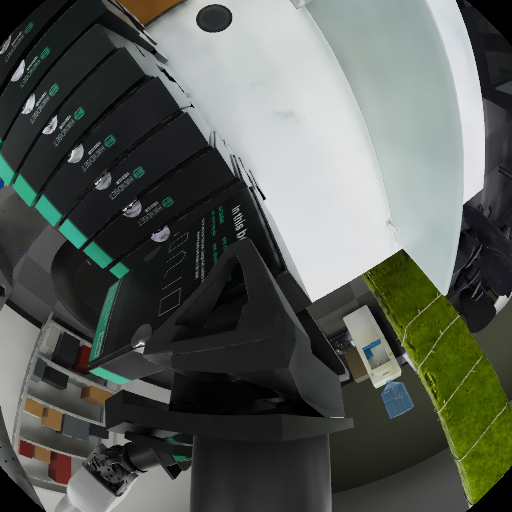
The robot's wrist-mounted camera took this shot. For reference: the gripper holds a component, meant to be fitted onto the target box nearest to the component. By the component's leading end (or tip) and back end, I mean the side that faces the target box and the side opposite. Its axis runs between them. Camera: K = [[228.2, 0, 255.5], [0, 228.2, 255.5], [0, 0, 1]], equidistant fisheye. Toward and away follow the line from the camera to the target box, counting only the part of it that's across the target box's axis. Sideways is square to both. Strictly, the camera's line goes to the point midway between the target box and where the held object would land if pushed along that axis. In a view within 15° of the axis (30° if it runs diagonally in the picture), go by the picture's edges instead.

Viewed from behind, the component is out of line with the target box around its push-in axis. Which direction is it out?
Counterclockwise

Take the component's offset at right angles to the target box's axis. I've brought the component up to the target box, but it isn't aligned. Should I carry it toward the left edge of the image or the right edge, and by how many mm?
The left edge, 7.2 mm
